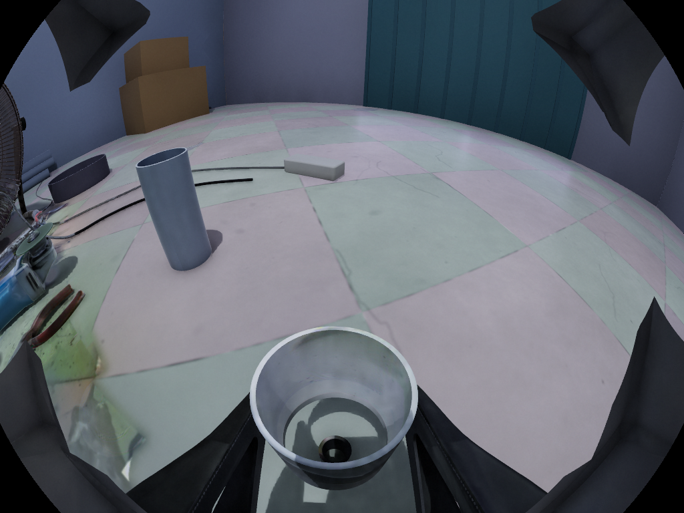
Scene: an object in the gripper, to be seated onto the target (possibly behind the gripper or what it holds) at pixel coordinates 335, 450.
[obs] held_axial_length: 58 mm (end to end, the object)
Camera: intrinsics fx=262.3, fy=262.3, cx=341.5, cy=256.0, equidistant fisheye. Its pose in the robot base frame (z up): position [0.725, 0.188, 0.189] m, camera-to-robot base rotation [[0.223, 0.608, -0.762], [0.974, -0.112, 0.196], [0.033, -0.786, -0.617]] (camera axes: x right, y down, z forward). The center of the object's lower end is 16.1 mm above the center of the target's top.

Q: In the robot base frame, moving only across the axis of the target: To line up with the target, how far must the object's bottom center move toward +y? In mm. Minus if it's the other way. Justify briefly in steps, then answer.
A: Move to the right ≈ 0.0 mm, along [0.22, 0.97, 0.00]
Move toward the bottom of the picture ≈ 2.9 mm, along [0.97, -0.22, 0.00]
y: 0.0 × 0.97 + 2.9 × -0.22 = -0.6 mm
Final answer: -0.6

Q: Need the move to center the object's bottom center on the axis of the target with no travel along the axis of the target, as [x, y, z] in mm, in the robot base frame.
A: [2.8, -0.6, 0.0]

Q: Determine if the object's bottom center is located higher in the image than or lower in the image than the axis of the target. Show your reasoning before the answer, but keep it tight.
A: Bottom at [335, 439], target at [335, 450]
Gap along the axis ≈ 16.1 mm
Pushed straight on, it lands at [335, 445]
Its miss has a component of 4.7 px toward the top of the picture
Scale that way ≈ 1.66 px/mm
Offset = 4.7 / 1.66 = 2.8 mm
Final answer: higher

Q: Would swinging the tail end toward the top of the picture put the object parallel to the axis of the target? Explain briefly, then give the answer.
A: Bottom at [335, 439]
50 mm back along its center line: [333, 398]
If it were straight, that would be at [337, 410]
The difference has a component of 12.3 px toward the top of the picture
At about 2.67 px/mm, that's 12.3 / 2.67 = 4.6 mm
Its tail end leans asin(4.6 / 50) = 5° that way, so its bottom points toward the bottom of the picture
Final answer: no

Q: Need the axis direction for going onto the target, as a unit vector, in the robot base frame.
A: [0.00, 0.00, -1.00]

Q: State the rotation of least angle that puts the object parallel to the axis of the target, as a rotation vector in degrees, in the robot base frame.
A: [0, 5, 0]

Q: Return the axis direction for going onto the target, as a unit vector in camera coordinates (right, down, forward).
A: [-0.03, 0.79, 0.62]

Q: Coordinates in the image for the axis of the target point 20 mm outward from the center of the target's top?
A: [335, 443]

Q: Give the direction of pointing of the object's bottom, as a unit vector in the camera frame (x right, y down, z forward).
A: [-0.01, 0.84, 0.54]
